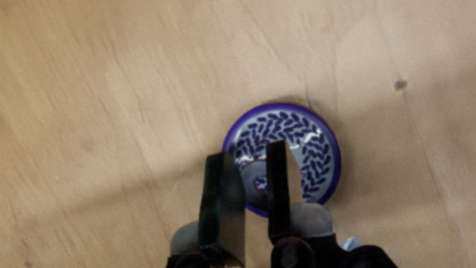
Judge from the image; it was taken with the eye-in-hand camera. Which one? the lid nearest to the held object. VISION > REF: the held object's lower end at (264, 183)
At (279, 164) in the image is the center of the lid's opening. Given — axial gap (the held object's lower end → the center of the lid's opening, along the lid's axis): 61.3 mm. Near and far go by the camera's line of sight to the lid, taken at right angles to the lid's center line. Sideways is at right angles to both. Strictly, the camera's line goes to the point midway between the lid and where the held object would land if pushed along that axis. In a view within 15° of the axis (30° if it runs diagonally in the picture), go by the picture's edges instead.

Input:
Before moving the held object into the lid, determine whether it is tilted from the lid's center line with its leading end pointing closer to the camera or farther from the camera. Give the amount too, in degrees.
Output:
4° closer
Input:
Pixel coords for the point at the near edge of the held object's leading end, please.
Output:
(276, 161)
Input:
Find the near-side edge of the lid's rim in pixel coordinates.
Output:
(304, 116)
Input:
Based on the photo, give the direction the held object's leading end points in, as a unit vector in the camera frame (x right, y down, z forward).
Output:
[0.20, -0.33, 0.92]
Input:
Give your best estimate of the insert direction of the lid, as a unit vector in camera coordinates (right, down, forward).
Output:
[0.19, -0.27, 0.94]
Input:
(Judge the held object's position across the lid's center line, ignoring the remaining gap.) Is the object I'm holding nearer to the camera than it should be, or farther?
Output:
It's nearer than it should be.
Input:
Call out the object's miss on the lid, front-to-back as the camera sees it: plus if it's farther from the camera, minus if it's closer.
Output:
-9.1 mm
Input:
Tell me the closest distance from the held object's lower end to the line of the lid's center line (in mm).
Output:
9.2
